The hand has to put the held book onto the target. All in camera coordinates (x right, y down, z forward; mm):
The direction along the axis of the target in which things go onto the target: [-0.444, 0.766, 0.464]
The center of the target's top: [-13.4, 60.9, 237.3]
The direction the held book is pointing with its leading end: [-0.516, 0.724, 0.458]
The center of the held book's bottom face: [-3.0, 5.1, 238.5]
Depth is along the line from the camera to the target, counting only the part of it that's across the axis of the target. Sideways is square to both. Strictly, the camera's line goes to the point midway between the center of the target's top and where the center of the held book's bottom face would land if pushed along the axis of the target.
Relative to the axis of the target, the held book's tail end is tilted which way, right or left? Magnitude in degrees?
right, 4.8 degrees
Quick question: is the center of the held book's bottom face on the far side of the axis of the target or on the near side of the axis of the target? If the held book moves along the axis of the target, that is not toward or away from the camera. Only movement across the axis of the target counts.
far side
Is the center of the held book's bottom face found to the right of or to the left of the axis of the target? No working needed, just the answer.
left
